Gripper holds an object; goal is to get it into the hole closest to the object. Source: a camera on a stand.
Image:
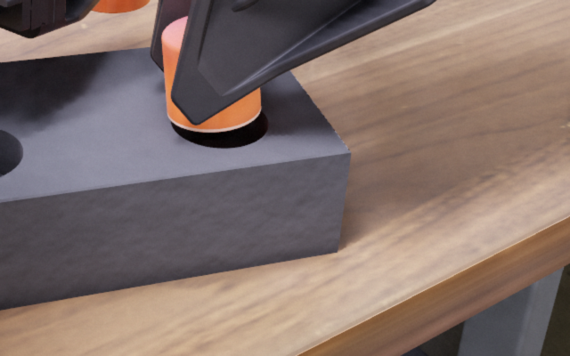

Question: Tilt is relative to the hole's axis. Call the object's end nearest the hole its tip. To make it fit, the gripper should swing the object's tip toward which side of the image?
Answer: Left
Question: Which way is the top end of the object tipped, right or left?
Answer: It's tipped left.
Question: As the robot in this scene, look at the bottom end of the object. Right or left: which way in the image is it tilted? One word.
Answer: right
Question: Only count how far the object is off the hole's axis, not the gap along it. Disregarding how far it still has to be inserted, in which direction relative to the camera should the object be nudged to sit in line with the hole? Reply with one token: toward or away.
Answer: toward
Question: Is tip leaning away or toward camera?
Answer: toward
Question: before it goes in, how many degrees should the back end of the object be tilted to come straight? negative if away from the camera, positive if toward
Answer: +3°
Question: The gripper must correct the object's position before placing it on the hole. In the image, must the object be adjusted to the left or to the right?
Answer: To the right
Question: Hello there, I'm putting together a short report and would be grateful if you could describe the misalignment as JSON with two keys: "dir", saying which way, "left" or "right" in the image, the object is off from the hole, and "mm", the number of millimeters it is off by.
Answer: {"dir": "left", "mm": 1.8}
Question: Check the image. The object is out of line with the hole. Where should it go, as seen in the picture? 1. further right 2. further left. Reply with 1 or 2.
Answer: 1
